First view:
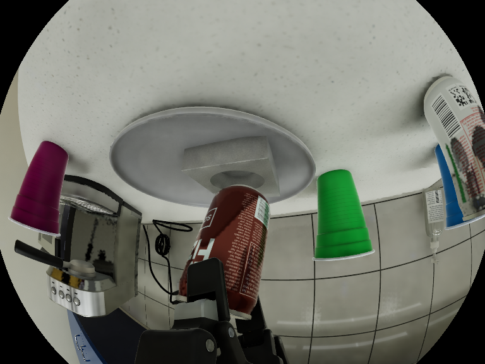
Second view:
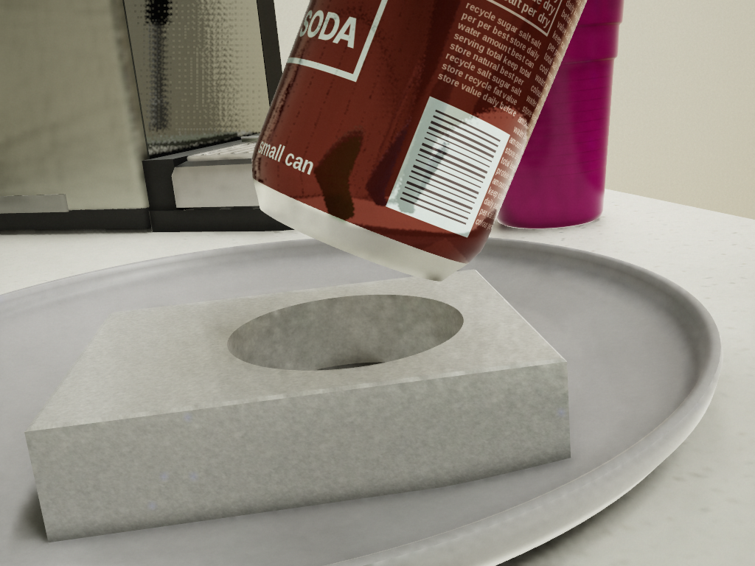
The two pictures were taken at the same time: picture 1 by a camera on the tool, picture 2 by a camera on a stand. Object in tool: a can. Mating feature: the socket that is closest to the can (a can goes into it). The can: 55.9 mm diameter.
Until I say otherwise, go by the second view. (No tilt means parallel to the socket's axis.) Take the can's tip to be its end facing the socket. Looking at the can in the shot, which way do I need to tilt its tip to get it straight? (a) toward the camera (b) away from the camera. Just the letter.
b

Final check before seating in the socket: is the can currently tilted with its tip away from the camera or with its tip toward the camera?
It is tilted with its tip 6.0° toward the camera.

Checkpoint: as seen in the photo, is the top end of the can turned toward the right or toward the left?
right

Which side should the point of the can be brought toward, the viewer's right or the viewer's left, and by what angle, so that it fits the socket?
The viewer's right, 27.5°

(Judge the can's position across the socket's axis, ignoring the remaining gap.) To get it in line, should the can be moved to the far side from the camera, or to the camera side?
To the far side from the camera, 7 mm.

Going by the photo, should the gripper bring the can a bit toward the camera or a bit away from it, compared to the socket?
A bit away from the camera, 7 mm.
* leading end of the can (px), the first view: (243, 201)
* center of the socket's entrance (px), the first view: (237, 182)
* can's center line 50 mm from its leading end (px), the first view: (230, 246)
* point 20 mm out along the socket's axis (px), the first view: (237, 200)
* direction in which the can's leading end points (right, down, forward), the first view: [0.20, -0.66, 0.73]
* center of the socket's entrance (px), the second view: (345, 327)
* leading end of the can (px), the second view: (351, 244)
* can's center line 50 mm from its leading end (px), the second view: (434, 34)
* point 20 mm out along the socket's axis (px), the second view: (336, 247)
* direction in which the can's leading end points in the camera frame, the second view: [-0.37, 0.92, 0.12]
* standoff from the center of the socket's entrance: 22 mm
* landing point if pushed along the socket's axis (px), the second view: (361, 335)
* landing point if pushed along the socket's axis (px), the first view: (243, 180)

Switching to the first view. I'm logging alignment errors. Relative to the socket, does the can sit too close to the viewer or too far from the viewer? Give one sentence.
It sits too close to the viewer.
